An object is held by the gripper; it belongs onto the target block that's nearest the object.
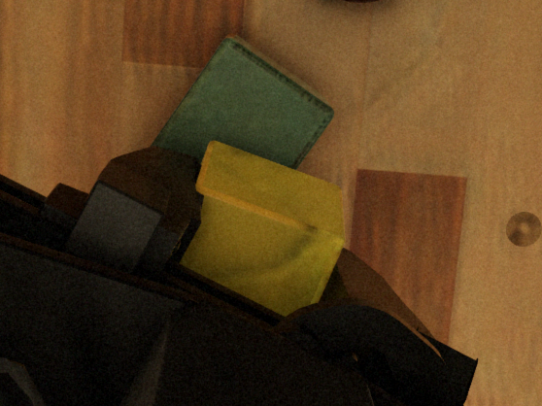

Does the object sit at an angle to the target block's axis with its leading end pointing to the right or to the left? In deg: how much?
right, 1.8°
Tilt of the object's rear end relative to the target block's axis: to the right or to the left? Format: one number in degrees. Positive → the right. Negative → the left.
-1.8
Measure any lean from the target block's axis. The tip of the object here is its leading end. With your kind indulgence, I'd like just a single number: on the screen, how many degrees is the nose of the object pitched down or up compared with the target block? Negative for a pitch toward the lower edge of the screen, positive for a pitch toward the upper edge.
+7.9°
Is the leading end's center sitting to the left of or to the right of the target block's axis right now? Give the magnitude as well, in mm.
right, 11 mm
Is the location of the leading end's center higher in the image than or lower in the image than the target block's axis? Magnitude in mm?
lower, 5 mm
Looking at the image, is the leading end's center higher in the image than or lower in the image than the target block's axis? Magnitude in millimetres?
lower, 5 mm
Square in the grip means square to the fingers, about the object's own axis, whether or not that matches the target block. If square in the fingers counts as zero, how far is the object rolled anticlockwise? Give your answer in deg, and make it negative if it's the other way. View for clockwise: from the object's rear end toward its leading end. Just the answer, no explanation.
7.9
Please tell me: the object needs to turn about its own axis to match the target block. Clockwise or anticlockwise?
clockwise
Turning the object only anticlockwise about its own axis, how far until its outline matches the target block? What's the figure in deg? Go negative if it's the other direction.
-14.0
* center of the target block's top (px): (202, 188)
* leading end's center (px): (252, 223)
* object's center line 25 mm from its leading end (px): (246, 276)
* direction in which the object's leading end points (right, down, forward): [0.00, -0.29, 0.96]
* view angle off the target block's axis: 13.0°
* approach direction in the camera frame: [-0.03, -0.16, 0.99]
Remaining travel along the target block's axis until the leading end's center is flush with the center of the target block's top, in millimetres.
Hard to tell from nearly end-on: probably 0 to 20 mm. A side view would help.
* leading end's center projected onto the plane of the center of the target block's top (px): (253, 210)
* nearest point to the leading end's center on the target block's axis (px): (198, 200)
